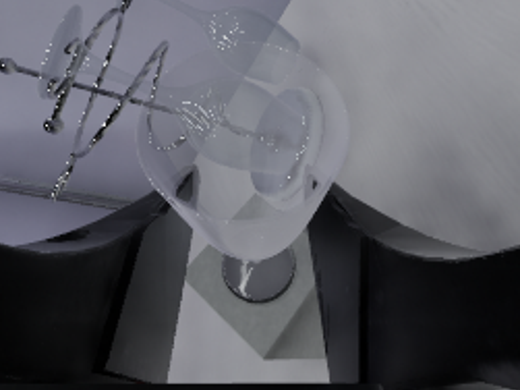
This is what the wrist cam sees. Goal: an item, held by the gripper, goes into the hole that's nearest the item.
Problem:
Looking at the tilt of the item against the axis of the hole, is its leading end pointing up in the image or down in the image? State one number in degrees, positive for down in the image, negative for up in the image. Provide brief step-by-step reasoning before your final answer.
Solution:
Leading end at (257, 260)
50 mm back along its center line: (256, 246)
If it were straight, that would be at (256, 241)
The difference has a component of 5.1 px down in the image
At about 1.52 px/mm, that's 5.1 / 1.52 = 3.4 mm
Its tail end leans asin(3.4 / 50) = 4° that way, so its leading end points up in the image
Final answer: -4

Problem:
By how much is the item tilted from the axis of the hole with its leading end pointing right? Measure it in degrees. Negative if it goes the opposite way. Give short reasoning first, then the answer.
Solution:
Leading end at (257, 260)
50 mm back along its center line: (256, 246)
If it were straight, that would be at (256, 241)
The difference has a component of 0.8 px left
At about 1.5 px/mm, that's 0.8 / 1.5 = 0.5 mm
Its tail end leans asin(0.5 / 50) = 1° that way, so its leading end points right
Final answer: 1

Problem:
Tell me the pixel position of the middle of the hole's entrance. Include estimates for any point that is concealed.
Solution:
(258, 262)

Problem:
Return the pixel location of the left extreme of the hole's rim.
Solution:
(221, 262)

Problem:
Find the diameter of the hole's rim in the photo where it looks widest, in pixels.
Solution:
77 px

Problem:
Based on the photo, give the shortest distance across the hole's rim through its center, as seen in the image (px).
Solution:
74 px

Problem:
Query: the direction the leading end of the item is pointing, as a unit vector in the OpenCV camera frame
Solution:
[0.01, 0.50, 0.87]

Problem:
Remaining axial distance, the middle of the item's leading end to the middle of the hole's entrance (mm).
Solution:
Unclear when looking along the axis: about 0 to 13 mm. A look from the side would help.

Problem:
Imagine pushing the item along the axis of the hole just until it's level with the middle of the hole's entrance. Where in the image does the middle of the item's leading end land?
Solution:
(257, 261)
